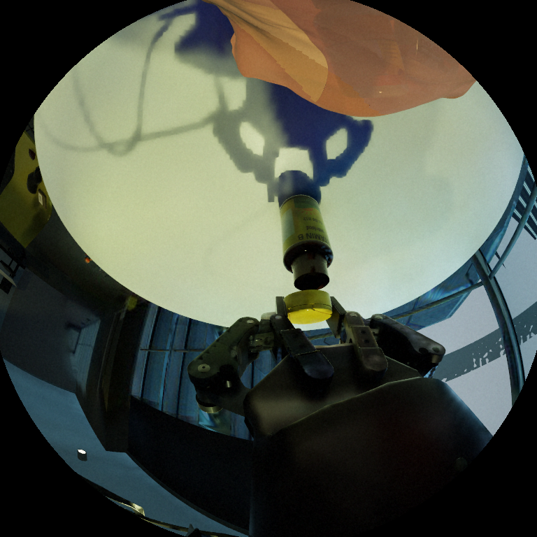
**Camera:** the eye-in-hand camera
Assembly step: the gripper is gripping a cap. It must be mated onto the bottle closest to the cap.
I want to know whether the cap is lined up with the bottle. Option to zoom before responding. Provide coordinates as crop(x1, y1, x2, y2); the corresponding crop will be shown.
crop(260, 250, 360, 350)
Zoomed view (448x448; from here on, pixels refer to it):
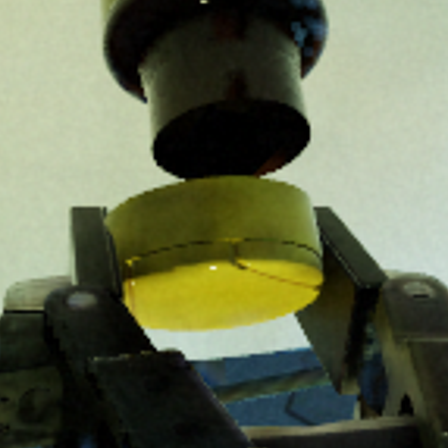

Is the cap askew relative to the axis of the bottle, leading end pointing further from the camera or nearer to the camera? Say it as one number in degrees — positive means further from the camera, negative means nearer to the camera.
-5.2
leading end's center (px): [208, 219]
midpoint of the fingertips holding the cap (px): [198, 252]
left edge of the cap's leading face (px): [105, 231]
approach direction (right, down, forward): [0.00, -0.81, 0.59]
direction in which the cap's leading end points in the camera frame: [-0.01, -0.86, 0.51]
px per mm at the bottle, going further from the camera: 2.6
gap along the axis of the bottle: 17 mm
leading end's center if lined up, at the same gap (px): [241, 219]
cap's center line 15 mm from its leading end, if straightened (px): [216, 294]
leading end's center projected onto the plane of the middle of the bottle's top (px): [200, 144]
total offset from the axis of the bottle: 6 mm
